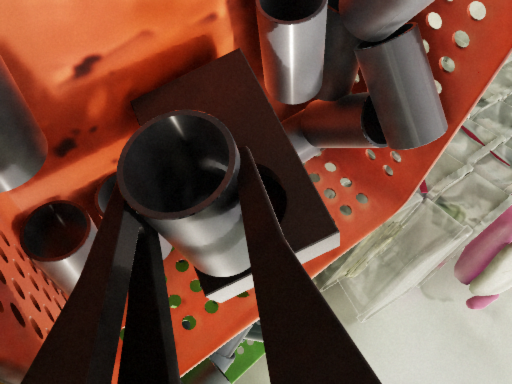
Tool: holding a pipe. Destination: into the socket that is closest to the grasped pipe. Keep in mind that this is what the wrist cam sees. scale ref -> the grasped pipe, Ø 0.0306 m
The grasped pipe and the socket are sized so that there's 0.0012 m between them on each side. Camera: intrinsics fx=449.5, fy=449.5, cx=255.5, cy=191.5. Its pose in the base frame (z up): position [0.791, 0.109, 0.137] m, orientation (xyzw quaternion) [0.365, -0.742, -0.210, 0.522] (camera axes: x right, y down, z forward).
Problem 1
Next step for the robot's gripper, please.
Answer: Tilt the pipe's tail end 4.7° down in the image, pivoting on its leading end. Shift the pipe 5.2 mm right and 13.7 mm up in the image. Then guide it straight in.
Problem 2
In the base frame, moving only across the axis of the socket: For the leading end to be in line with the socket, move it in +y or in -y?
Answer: -y
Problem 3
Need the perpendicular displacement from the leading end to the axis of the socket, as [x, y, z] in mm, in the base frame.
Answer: [-0.2, -12.6, -7.3]
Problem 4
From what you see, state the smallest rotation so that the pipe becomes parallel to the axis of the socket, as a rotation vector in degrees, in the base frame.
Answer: [0, -3, 4]
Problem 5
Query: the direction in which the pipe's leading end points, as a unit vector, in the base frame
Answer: [-1.00, 0.08, 0.05]
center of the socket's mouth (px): [242, 202]
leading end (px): [224, 234]
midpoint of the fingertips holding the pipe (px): [189, 168]
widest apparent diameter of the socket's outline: 88 px
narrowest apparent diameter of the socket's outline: 81 px
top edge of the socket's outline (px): [243, 161]
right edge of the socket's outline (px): [286, 199]
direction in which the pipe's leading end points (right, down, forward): [0.16, 0.41, 0.90]
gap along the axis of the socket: 5.9 mm
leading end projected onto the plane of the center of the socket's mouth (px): [228, 238]
